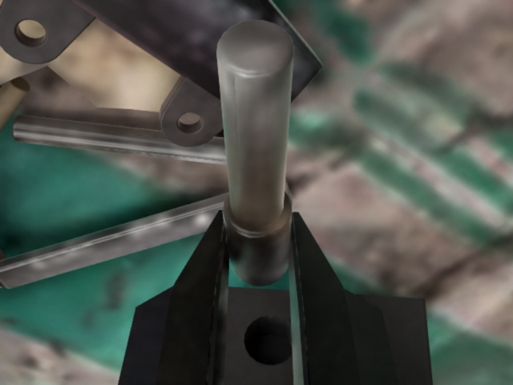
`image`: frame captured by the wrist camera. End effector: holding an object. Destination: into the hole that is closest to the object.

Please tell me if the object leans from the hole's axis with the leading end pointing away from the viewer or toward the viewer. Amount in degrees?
6° away
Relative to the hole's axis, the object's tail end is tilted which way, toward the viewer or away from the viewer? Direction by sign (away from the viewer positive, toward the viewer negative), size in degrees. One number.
-6
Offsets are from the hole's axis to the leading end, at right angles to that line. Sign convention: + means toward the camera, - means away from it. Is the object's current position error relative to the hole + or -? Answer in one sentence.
The error is -.
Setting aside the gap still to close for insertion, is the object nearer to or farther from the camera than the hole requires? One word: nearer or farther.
farther
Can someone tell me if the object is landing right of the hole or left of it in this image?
It's landing left of it.
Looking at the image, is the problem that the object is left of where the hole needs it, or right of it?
It's left of it.
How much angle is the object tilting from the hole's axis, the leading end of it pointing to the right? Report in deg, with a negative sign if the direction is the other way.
0
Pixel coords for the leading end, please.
(259, 261)
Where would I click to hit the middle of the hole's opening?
(270, 339)
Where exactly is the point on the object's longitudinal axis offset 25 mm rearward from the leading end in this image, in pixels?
(256, 200)
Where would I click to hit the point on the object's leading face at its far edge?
(259, 234)
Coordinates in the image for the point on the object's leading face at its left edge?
(230, 261)
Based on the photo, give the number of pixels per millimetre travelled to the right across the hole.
4.1
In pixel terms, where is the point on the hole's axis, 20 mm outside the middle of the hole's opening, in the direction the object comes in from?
(270, 303)
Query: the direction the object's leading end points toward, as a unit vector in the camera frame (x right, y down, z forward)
[0.03, 0.50, 0.86]
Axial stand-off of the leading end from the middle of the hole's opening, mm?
34.6 mm
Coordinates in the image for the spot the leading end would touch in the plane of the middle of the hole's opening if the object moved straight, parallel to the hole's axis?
(262, 331)
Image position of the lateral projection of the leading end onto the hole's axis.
(269, 270)
